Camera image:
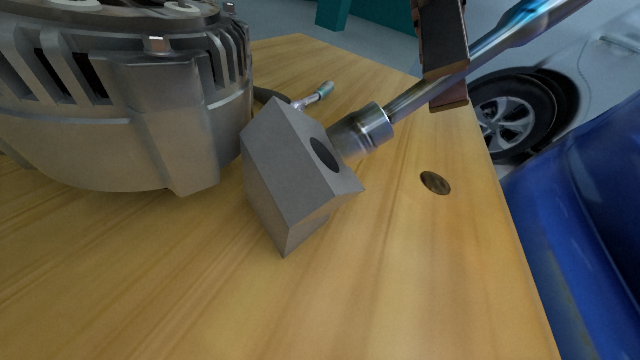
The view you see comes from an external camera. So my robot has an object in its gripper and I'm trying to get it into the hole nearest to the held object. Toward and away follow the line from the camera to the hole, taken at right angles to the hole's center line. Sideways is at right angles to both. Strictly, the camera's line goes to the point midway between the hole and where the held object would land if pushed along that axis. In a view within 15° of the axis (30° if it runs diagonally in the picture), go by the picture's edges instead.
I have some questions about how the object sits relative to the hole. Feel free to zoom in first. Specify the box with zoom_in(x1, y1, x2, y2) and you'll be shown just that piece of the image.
zoom_in(220, 0, 500, 280)
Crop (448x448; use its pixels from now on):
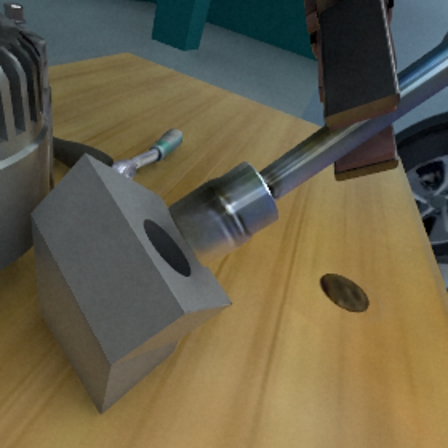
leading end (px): (186, 237)
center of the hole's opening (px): (168, 247)
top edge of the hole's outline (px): (145, 219)
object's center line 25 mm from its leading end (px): (238, 205)
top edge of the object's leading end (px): (168, 206)
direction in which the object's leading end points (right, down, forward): [-0.83, 0.49, 0.25]
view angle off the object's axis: 84 degrees
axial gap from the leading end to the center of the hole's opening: 8.9 mm
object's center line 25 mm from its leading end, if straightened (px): (234, 199)
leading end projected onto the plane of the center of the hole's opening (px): (171, 249)
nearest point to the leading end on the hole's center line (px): (183, 235)
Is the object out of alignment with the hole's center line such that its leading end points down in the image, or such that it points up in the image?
up
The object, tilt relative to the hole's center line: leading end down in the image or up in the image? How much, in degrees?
7 degrees up
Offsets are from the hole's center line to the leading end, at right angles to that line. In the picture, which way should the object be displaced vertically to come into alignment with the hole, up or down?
Up
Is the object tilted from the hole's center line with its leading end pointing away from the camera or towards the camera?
towards
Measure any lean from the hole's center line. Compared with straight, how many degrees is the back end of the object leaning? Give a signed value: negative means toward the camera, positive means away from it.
+7°
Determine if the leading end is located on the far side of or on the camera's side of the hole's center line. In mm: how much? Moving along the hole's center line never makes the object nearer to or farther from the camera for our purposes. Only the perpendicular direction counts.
Can't tell exactly from this view: somewhere between 7.0 mm to the camera's side and 4.0 mm to the far side. I'd look again from closer, or from another side.
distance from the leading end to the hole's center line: 2.6 mm
